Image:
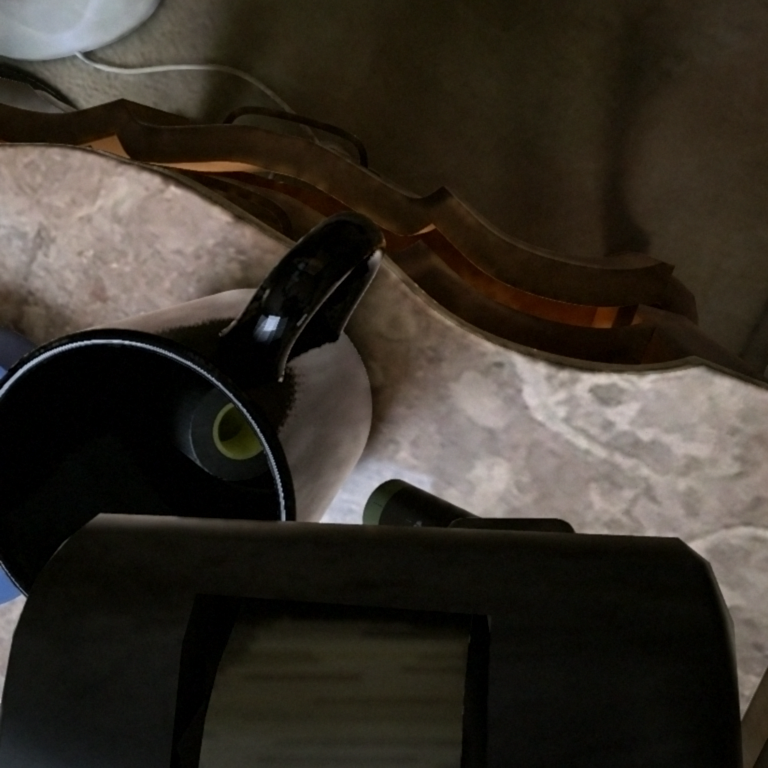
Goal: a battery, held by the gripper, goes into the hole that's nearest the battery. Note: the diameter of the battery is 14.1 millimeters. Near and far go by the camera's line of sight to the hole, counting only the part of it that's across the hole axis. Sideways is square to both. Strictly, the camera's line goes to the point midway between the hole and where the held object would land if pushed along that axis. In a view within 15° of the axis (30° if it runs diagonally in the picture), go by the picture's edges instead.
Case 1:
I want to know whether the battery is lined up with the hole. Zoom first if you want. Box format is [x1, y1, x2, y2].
[160, 330, 460, 630]
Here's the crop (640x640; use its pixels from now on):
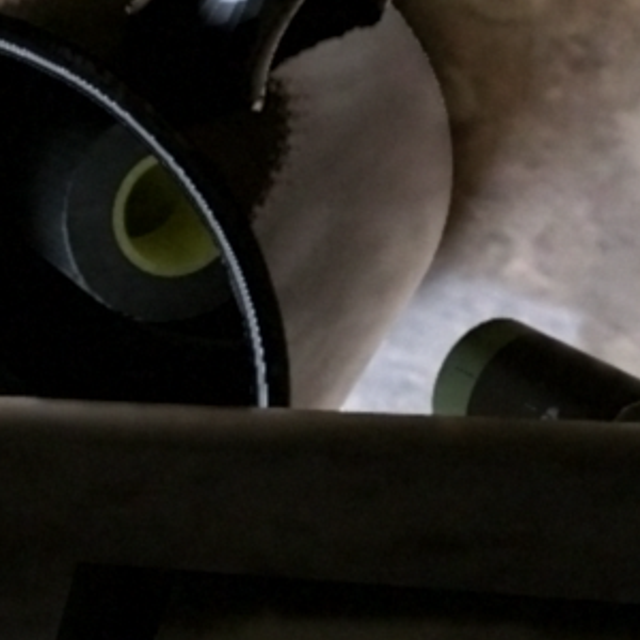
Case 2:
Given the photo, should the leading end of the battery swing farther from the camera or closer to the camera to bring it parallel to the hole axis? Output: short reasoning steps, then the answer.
If it were straight, the battery would be seen about 37° from end-on
It's seen about 47° from end-on
Its rear end leans 47 - 37 = 10° farther from the camera, so its leading end points closer to the camera
Answer: Farther
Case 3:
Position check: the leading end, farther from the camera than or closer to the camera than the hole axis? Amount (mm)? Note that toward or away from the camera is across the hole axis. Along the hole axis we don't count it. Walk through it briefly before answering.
Leading end at [476, 379], hole at [177, 212]
Gap along the axis ≈ 74.5 mm
Pushed straight in, it lands at [198, 223]
Its miss has a component of 23.7 px farther from the camera
Scale that way ≈ 6.59 px/mm
Offset = 23.7 / 6.59 = 3.6 mm
Answer: Farther, 3.6 mm
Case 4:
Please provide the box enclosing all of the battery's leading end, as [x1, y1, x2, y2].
[422, 313, 528, 445]
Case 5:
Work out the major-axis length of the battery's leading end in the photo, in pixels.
142 px
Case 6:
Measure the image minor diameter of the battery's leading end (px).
95 px
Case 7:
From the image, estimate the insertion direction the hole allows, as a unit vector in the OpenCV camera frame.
[-0.52, -0.15, 0.84]
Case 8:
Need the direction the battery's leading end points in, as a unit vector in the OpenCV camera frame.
[-0.65, -0.22, 0.73]
